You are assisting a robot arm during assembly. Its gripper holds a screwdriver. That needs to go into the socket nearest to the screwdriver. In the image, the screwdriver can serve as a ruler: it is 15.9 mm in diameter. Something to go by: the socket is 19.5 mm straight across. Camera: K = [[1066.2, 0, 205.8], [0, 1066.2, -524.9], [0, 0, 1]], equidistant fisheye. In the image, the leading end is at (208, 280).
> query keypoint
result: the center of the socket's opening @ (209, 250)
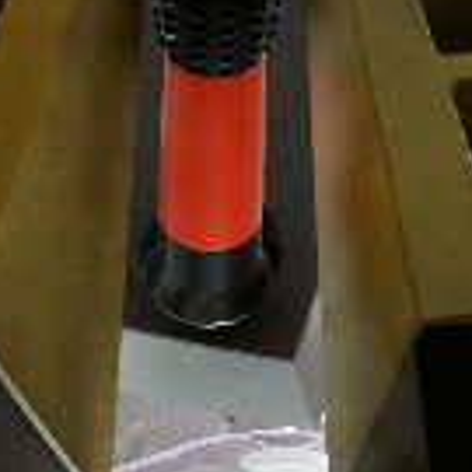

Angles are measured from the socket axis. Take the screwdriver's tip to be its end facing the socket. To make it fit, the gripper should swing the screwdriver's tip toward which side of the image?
Right

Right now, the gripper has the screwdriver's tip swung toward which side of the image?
Left

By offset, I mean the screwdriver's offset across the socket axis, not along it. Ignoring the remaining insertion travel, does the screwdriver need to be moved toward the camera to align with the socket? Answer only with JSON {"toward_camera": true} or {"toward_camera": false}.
{"toward_camera": false}

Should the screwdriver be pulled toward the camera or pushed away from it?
pushed

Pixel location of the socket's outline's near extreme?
(231, 305)

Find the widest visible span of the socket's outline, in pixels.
146 px

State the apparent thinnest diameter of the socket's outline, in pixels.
113 px

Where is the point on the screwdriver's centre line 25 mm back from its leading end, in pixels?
(211, 175)

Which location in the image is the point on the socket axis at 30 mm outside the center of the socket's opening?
(165, 124)

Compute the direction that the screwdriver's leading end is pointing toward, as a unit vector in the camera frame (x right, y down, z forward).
[-0.01, 0.96, 0.28]

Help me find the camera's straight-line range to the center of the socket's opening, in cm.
15.5 cm

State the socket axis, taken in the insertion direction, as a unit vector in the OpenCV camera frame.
[0.17, 0.94, 0.29]

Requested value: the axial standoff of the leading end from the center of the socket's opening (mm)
2.4 mm

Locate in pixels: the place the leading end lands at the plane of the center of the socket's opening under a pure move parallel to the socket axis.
(211, 288)
